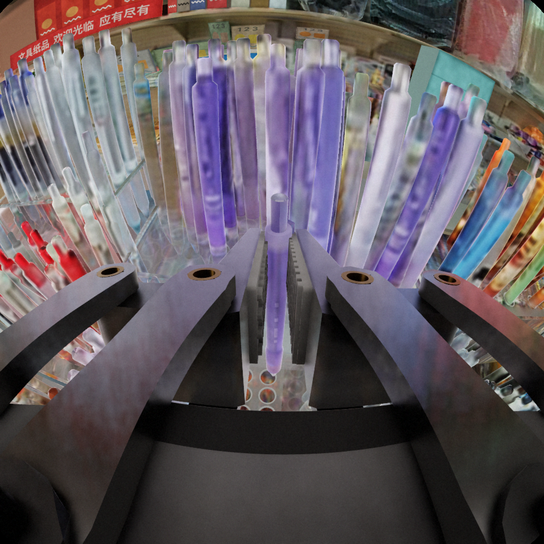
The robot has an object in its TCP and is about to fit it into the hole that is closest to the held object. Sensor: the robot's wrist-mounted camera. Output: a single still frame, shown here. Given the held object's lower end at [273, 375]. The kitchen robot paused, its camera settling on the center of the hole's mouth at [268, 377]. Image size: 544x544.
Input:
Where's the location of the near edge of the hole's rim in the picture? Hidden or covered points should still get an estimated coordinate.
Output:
[266, 383]
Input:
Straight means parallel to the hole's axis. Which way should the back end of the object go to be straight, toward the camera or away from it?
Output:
Toward the camera, by 6°.
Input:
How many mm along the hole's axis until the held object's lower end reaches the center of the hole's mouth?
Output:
Can't tell exactly at this size: probably 0 to 15 mm. A closer look would help.
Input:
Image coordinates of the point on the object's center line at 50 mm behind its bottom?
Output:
[274, 344]
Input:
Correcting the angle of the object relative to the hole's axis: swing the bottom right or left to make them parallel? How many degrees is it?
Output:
left, 4°
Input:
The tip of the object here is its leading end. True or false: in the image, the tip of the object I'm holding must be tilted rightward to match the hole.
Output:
False
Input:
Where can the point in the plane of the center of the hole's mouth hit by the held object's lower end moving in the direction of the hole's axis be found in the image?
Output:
[272, 377]
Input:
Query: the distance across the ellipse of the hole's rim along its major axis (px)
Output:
15 px
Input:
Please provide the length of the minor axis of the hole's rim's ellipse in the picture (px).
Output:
14 px
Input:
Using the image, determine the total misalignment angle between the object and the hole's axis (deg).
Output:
8°
